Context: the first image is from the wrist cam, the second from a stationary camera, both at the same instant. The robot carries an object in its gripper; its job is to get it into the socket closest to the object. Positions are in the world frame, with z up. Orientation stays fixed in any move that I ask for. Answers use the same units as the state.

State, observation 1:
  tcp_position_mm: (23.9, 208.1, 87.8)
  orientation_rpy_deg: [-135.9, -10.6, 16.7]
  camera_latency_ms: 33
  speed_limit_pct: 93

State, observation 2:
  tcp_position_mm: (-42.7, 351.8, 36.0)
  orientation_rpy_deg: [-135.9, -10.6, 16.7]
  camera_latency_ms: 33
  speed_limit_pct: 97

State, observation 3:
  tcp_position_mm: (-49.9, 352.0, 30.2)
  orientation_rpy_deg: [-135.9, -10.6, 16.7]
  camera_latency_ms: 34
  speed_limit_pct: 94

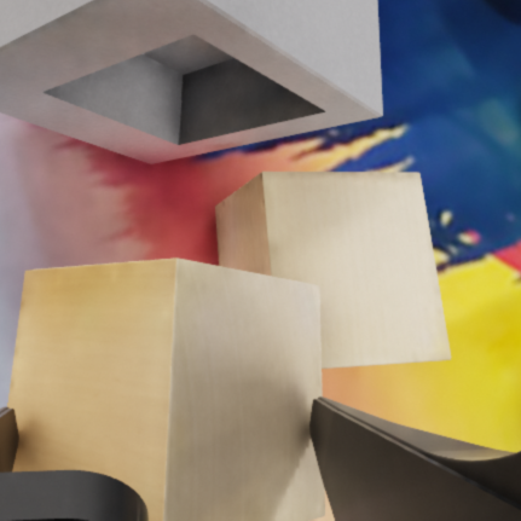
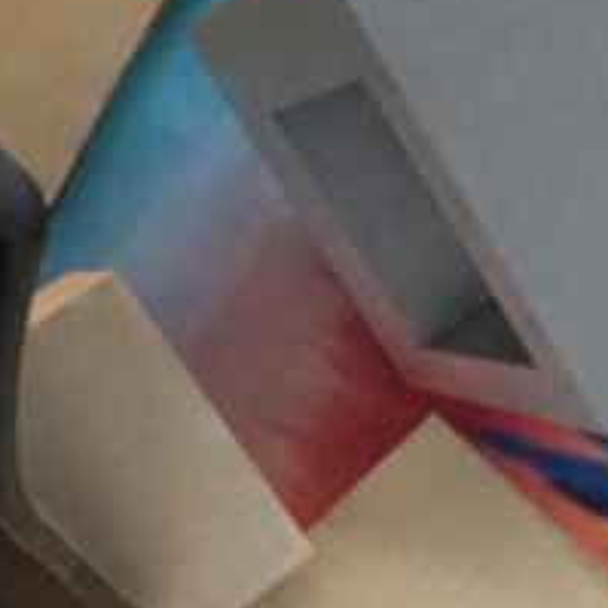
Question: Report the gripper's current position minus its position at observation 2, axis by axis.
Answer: (-7.2, 0.2, -5.8)
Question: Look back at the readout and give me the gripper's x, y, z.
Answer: (-49.9, 352.0, 30.2)
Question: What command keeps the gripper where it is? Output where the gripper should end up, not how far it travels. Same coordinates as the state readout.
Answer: (-49.9, 352.0, 30.2)
